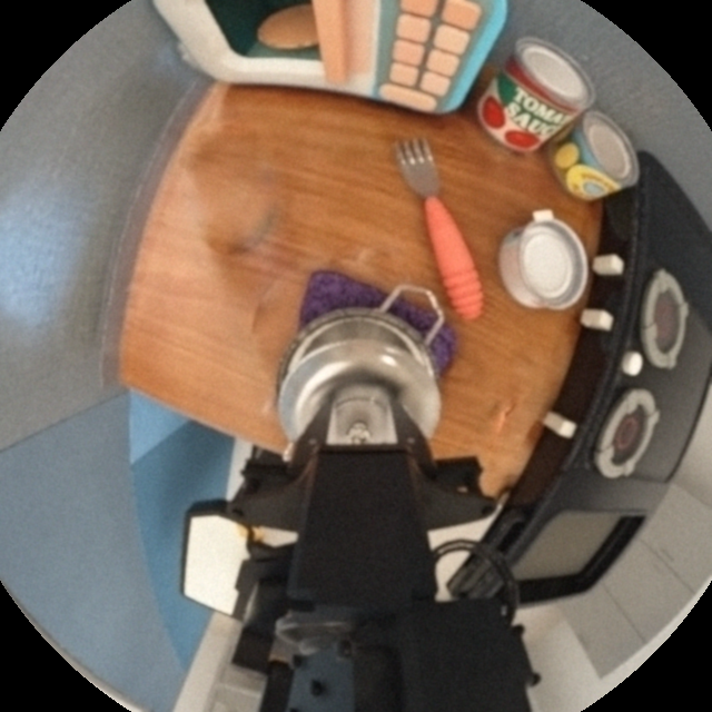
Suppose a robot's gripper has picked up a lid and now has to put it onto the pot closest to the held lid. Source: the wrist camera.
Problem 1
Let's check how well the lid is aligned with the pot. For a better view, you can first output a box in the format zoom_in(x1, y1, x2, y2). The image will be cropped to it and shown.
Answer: zoom_in(120, 280, 470, 630)
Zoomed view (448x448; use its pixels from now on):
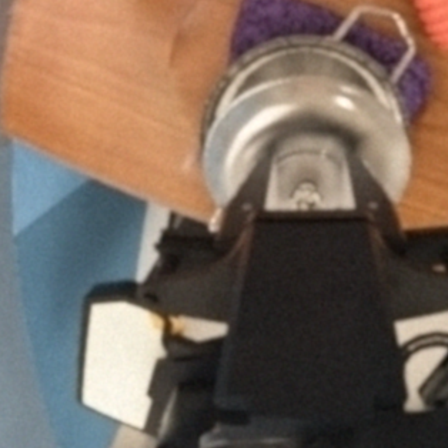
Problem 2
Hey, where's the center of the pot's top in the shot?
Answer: (304, 146)
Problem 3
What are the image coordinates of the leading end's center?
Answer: (306, 173)
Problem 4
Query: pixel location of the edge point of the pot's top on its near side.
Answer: (303, 36)
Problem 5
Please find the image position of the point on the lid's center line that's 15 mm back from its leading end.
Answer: (306, 193)
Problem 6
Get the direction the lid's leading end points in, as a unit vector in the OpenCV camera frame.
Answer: [0.01, -0.40, 0.91]
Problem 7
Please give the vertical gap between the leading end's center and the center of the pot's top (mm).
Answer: 11.4 mm
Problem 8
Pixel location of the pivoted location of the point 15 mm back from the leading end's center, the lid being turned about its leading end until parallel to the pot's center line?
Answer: (306, 186)
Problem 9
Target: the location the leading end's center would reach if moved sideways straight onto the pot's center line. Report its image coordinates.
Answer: (304, 153)
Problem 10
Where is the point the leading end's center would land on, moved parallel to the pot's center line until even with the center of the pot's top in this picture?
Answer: (306, 164)
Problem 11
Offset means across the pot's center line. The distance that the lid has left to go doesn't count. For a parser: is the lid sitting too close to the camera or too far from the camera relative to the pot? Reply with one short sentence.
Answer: It is too far from the camera.
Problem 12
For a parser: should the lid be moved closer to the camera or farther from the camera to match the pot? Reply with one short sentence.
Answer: It should be moved closer to the camera.
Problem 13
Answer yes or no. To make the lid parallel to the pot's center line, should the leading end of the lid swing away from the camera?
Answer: yes
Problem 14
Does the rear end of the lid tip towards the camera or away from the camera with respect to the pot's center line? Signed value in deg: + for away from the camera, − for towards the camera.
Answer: +14
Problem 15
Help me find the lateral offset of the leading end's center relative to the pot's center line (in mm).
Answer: 9.5 mm
